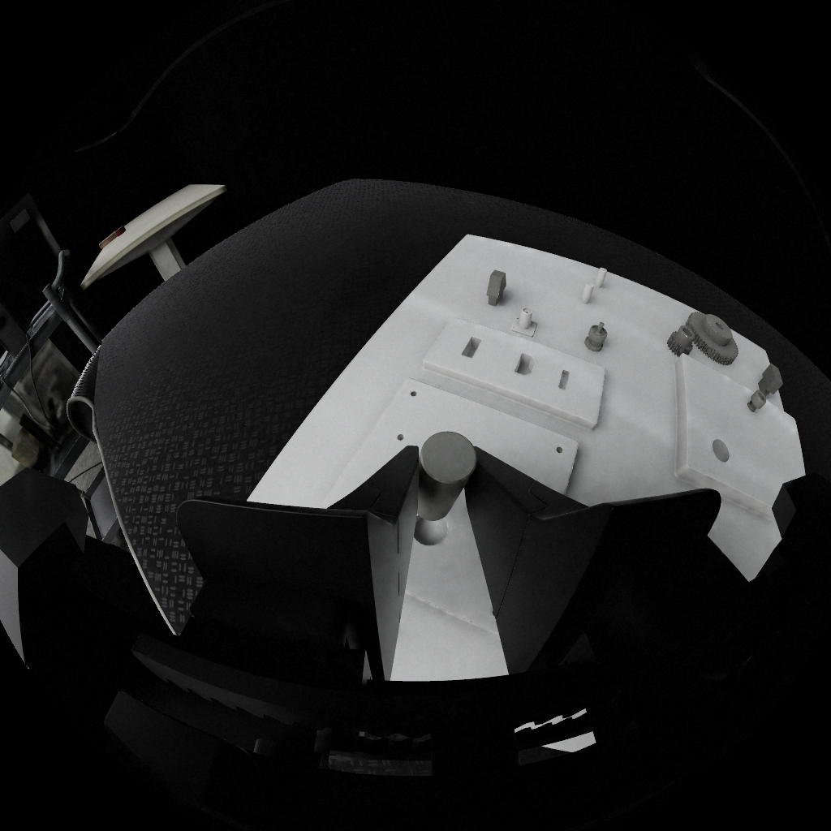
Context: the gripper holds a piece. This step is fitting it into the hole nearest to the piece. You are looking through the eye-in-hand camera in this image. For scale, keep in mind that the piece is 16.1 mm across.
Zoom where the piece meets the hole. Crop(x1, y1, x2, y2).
crop(320, 400, 500, 580)
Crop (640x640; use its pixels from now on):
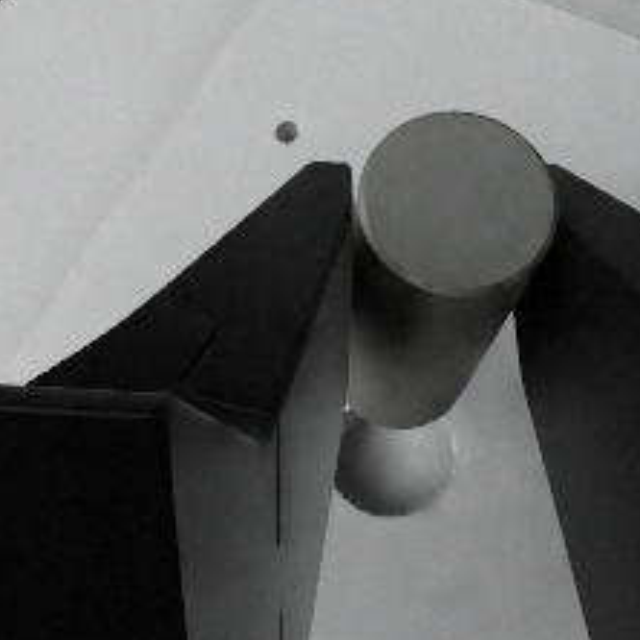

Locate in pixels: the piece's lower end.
[399, 364]

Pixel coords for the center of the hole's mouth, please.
[391, 454]

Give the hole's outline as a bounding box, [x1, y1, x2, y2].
[327, 393, 456, 515]

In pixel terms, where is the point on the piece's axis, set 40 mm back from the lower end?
[444, 242]

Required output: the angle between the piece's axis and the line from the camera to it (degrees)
16°

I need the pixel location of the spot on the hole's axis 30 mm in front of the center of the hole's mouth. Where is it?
[378, 392]

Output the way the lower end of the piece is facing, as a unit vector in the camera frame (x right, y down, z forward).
[-0.05, 0.51, 0.86]

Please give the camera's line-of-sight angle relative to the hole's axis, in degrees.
14°

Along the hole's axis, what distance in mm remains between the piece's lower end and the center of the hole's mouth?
Hard to tell from nearly end-on: roughly 11 to 28 mm. A look from the side would settle it.

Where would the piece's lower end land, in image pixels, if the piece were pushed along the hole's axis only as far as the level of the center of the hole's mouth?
[406, 411]

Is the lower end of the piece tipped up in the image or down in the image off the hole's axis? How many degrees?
up, 3°

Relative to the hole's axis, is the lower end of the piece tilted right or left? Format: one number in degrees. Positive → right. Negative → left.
-8

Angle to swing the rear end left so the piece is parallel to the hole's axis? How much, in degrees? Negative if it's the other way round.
8

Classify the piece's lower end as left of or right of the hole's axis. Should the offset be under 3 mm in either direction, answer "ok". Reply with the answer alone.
ok

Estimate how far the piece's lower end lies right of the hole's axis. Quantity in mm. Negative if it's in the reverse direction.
2.1

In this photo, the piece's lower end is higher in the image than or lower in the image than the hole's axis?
higher
